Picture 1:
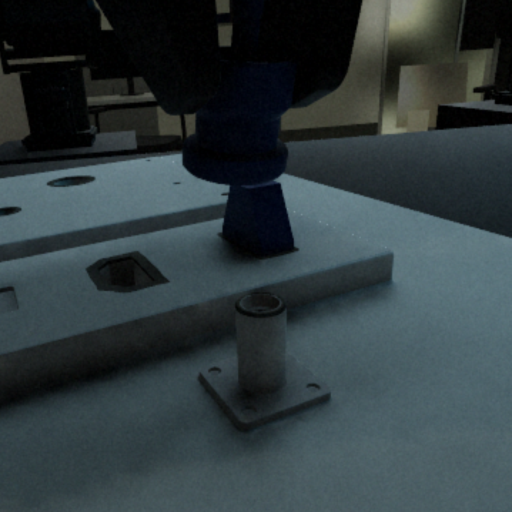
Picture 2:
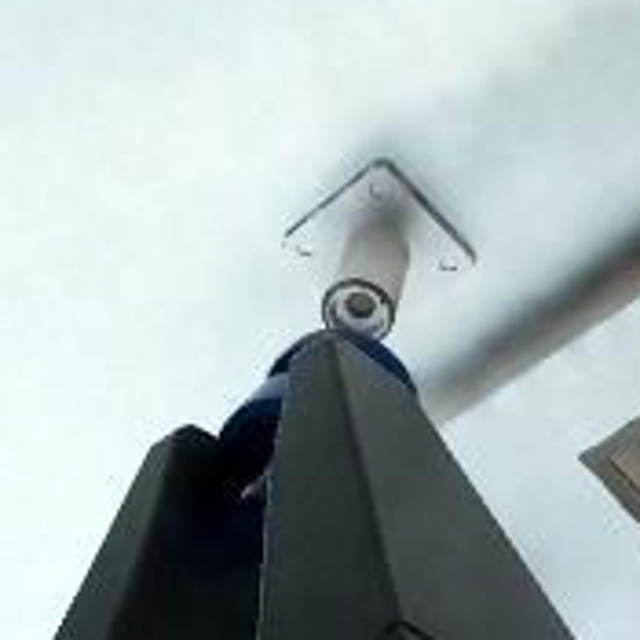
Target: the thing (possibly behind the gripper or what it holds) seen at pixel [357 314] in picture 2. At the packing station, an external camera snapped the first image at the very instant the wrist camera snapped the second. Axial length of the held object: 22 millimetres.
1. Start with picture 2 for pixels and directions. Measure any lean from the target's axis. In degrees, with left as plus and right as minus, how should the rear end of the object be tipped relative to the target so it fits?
-10.6°

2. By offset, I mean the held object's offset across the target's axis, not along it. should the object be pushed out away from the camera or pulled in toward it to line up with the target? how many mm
pushed out away from the camera, 4.7 mm

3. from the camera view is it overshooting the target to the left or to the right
to the right

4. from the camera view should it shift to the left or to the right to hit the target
to the left

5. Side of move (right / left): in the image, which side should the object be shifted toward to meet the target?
Left

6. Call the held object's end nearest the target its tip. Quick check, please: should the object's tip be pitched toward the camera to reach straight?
Yes

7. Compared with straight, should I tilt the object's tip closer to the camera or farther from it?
Closer to the camera.
